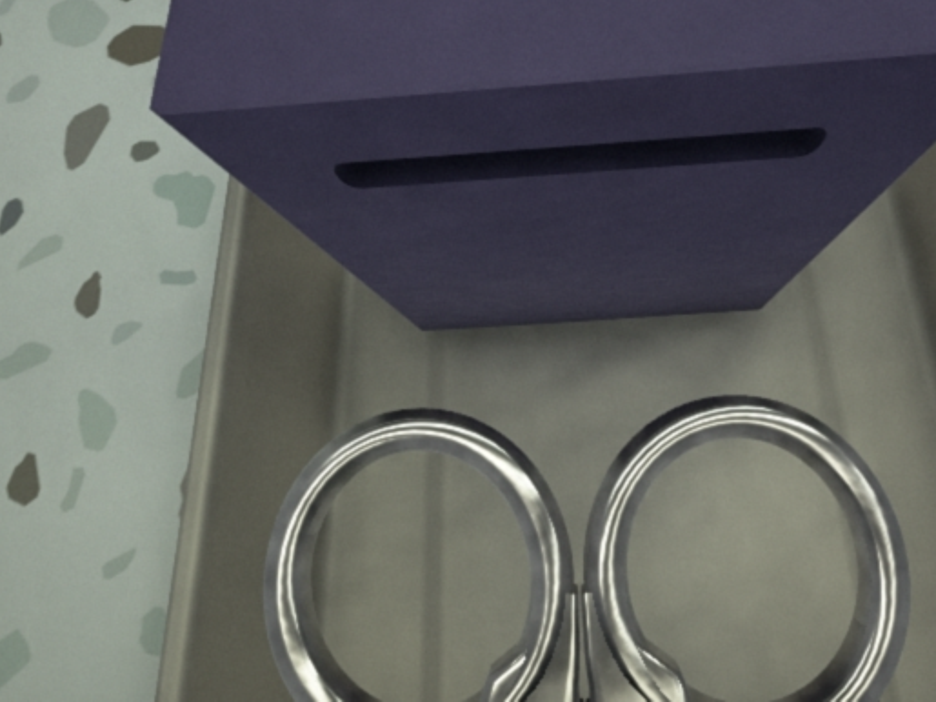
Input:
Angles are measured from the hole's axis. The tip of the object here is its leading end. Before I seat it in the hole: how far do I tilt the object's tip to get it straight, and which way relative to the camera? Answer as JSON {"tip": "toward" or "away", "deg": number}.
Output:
{"tip": "away", "deg": 6}

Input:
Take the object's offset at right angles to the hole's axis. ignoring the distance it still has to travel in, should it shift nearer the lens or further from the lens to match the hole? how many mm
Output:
further from the lens, 8 mm

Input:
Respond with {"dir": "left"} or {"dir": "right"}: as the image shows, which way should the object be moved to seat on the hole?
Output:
{"dir": "right"}

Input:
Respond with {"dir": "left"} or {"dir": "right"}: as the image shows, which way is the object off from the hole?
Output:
{"dir": "left"}
